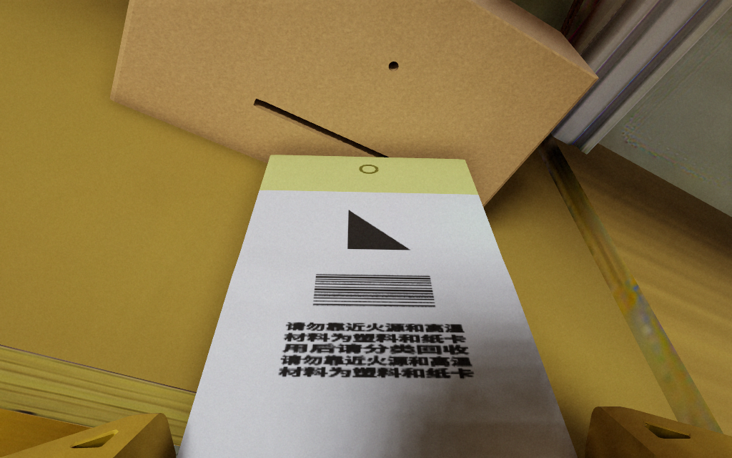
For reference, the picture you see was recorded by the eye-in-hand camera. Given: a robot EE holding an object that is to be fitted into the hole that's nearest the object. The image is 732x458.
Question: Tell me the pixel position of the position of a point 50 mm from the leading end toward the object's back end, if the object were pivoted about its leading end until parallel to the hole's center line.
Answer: (371, 250)
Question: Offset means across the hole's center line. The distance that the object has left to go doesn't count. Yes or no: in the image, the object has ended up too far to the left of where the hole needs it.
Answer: No
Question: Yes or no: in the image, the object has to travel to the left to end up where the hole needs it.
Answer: Yes
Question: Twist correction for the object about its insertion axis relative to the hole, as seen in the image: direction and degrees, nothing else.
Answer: clockwise 26°
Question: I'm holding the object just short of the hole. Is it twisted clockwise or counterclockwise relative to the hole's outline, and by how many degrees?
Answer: Counterclockwise, 26 degrees.
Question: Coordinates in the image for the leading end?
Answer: (368, 157)
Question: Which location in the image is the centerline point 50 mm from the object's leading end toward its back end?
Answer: (371, 238)
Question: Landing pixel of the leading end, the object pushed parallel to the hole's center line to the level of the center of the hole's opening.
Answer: (367, 148)
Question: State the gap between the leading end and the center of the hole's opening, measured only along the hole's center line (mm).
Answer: 6 mm
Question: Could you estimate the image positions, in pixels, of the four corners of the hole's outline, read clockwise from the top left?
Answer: (256, 97), (432, 176), (428, 182), (252, 105)
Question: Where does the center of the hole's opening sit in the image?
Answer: (348, 143)
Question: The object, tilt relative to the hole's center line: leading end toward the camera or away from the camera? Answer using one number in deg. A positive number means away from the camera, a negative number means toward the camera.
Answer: 5
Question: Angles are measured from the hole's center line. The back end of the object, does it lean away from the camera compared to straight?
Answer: No
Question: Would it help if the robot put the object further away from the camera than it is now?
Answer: No
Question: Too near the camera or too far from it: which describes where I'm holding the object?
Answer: Too far from it.
